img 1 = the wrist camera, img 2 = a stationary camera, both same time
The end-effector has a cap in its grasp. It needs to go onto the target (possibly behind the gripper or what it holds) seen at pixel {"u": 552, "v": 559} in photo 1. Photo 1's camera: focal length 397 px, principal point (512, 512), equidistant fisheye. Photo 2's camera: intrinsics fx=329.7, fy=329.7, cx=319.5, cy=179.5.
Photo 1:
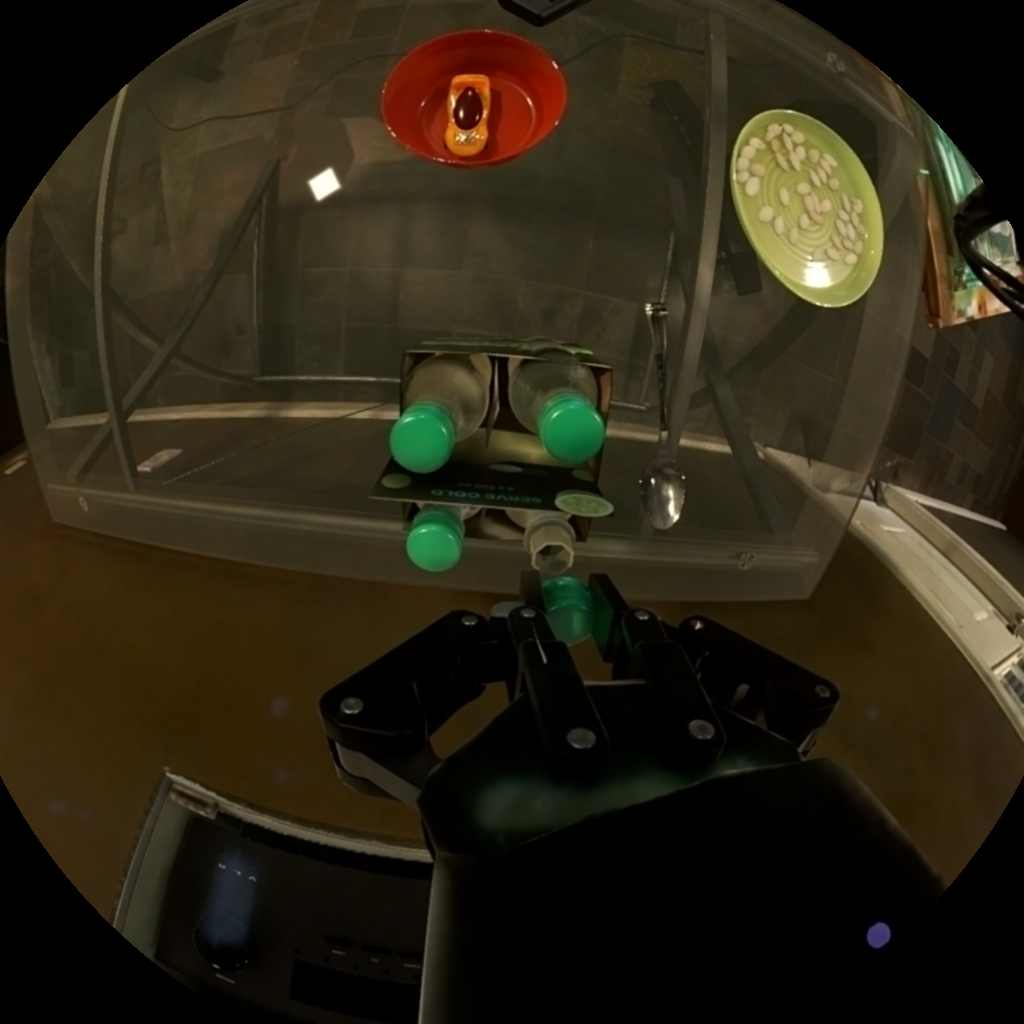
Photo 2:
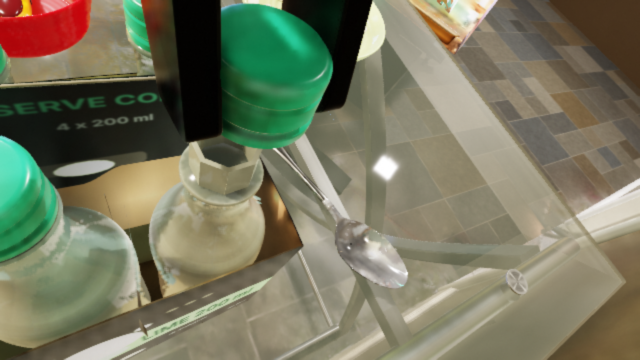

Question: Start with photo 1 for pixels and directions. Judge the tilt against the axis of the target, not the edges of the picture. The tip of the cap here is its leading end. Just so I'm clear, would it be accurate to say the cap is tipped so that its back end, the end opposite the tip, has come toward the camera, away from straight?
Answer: Yes
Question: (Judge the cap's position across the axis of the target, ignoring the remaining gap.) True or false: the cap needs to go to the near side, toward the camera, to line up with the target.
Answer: True
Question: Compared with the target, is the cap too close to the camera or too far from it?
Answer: Too far
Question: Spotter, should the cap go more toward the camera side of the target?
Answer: Yes
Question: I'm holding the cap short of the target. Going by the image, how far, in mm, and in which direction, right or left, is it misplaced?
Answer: 0.6 mm, right
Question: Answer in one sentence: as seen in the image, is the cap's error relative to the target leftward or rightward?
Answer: Its error is rightward.
